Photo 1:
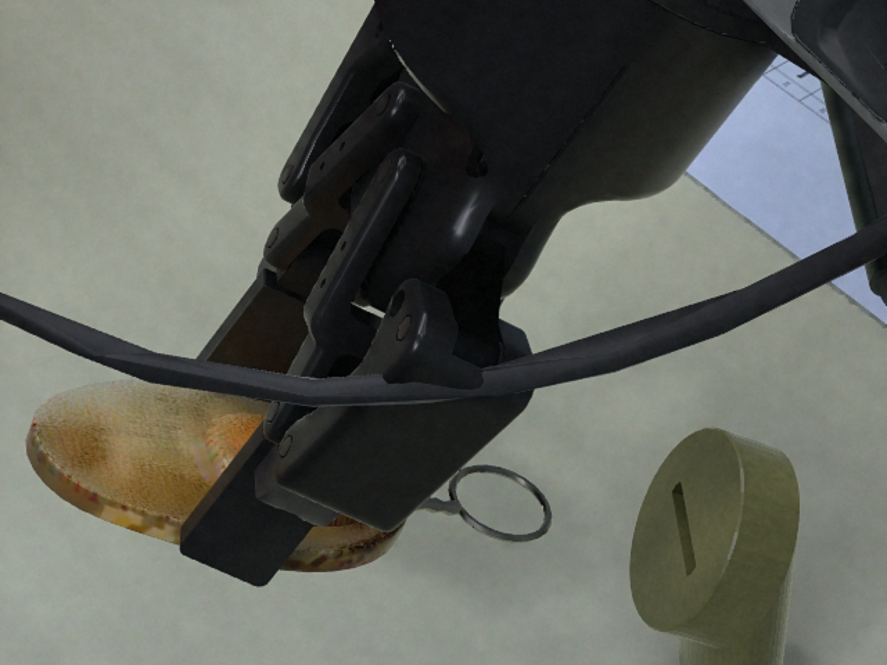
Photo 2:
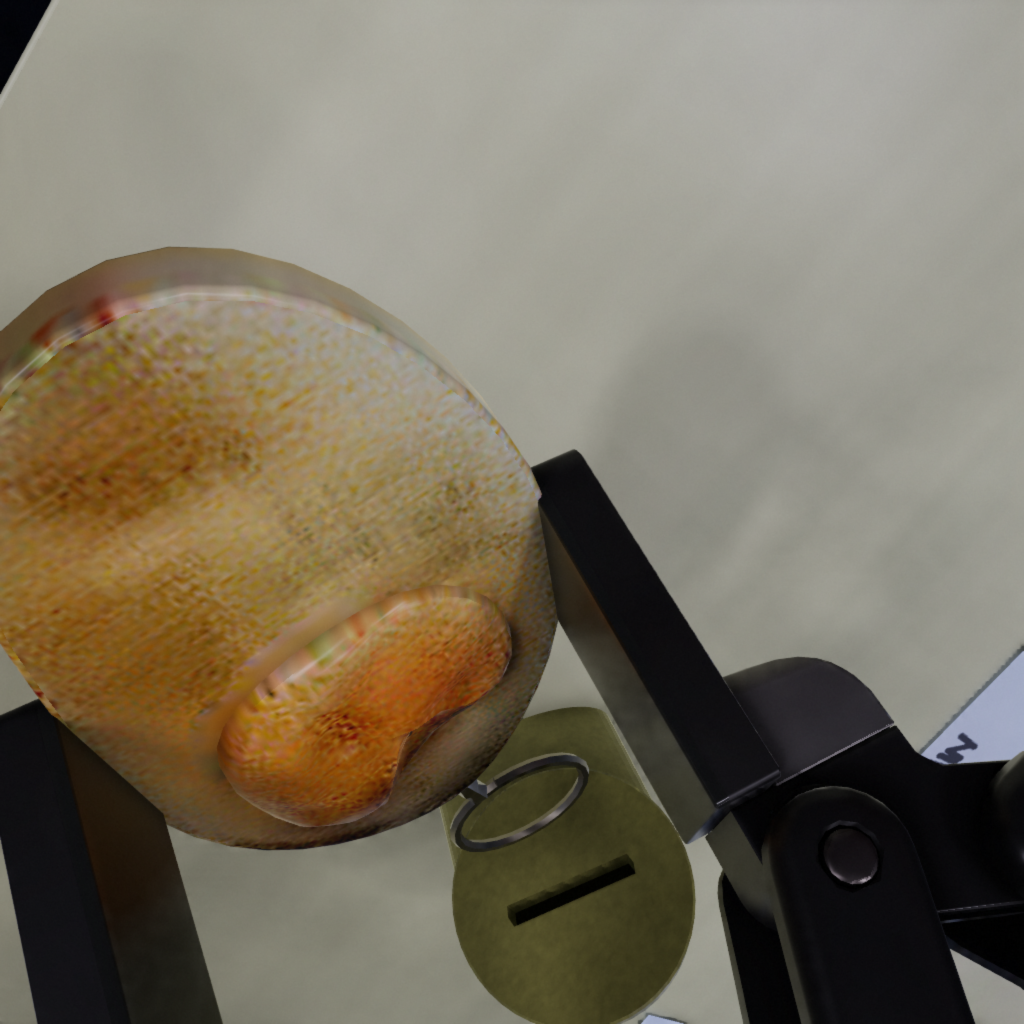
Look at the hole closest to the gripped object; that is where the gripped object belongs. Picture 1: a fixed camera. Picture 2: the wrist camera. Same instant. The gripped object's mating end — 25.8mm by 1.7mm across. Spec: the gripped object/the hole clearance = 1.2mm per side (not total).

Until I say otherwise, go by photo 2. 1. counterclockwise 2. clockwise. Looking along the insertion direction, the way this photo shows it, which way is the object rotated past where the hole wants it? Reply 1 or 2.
1

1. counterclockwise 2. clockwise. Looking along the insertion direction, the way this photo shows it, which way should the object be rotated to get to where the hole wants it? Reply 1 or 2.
2

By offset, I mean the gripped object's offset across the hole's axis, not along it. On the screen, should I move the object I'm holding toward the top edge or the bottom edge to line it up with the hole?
bottom

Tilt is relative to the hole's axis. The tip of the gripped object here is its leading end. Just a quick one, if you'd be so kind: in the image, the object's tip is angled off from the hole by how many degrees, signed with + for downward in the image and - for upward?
+7°

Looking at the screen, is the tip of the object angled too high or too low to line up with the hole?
Too low

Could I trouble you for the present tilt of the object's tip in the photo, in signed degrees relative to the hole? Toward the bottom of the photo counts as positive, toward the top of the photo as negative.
+7°

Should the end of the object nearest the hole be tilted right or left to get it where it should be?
left

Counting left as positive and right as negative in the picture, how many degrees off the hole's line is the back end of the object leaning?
4°

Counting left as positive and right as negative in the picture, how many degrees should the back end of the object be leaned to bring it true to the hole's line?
-4°

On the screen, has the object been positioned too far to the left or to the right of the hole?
It has been positioned too far to the left.
